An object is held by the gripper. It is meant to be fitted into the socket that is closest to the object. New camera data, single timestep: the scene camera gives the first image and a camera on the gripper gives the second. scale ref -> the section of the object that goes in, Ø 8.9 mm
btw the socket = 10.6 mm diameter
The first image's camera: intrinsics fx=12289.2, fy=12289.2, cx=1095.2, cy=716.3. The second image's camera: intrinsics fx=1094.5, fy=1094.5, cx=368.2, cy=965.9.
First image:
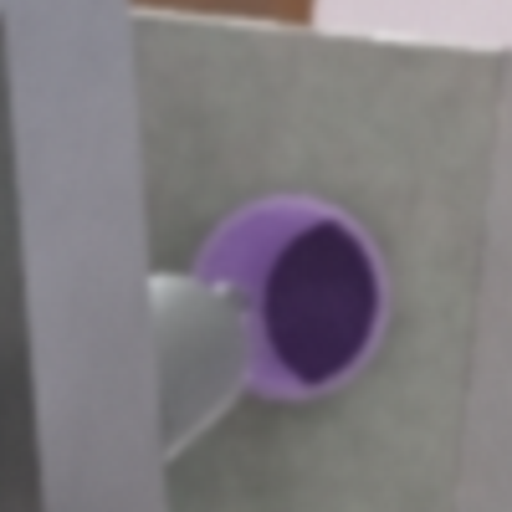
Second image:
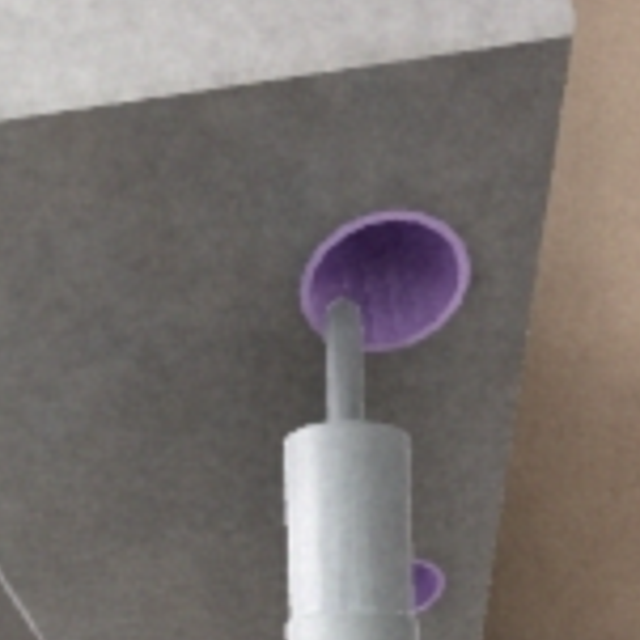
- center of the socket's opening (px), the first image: (288, 297)
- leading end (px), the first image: (236, 297)
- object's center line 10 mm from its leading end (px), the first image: (174, 351)
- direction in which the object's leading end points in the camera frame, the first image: [0.30, -0.34, 0.89]
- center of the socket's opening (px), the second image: (384, 286)
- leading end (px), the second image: (342, 299)
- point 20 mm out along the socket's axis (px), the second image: (430, 540)
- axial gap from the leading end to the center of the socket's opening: 0 mm
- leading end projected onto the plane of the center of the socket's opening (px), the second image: (342, 296)
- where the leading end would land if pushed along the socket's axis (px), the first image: (237, 298)
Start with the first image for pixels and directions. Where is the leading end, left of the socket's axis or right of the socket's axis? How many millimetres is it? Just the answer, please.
left, 3 mm
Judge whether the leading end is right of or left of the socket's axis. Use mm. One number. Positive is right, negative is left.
-3
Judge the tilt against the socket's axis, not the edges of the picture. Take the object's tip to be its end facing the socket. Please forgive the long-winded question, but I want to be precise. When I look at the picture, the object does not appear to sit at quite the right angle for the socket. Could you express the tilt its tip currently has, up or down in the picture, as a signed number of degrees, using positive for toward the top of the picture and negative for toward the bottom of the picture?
+19°
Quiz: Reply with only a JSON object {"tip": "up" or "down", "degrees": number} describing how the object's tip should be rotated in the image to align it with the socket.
{"tip": "down", "degrees": 19}
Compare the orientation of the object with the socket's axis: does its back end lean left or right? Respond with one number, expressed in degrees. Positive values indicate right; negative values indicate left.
-9
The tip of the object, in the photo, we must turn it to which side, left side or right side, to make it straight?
left
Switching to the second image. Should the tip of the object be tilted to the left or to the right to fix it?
The tip should be tilted to the left.
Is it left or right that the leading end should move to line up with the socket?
right
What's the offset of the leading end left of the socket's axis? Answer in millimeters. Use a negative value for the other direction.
3
